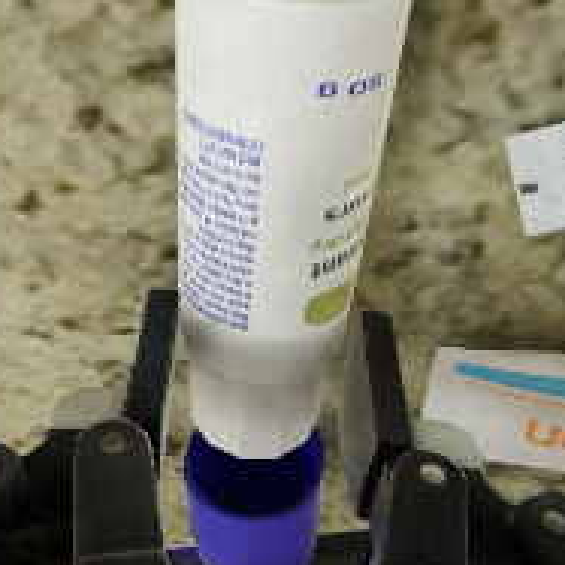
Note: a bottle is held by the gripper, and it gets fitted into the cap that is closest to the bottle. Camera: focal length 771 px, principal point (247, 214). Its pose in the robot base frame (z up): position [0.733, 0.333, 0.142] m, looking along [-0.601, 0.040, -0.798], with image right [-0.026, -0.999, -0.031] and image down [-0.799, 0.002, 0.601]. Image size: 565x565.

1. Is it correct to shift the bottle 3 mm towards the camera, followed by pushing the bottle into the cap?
No. Swing the bottle's tail end 4 degrees left and 6 degrees away from the camera, pivoting on its leading end. Then make that move, and push it straight in.

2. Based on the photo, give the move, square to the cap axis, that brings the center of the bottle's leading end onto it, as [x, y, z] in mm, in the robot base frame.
[0.0, 0.2, 3.4]

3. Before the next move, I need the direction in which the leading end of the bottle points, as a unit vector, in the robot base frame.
[-0.99, 0.08, -0.09]

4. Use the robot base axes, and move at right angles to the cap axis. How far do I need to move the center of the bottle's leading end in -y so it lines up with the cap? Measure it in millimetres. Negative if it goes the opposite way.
0

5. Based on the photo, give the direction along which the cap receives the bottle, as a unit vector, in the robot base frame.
[-1.00, 0.00, 0.01]

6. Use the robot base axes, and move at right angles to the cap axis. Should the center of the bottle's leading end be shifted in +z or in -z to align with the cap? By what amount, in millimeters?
+z, 3 mm
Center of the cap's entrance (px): (254, 456)
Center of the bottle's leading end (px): (254, 401)
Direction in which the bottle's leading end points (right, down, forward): [-0.05, 0.74, 0.67]
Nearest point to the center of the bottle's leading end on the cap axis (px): (253, 412)
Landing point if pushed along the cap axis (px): (256, 445)
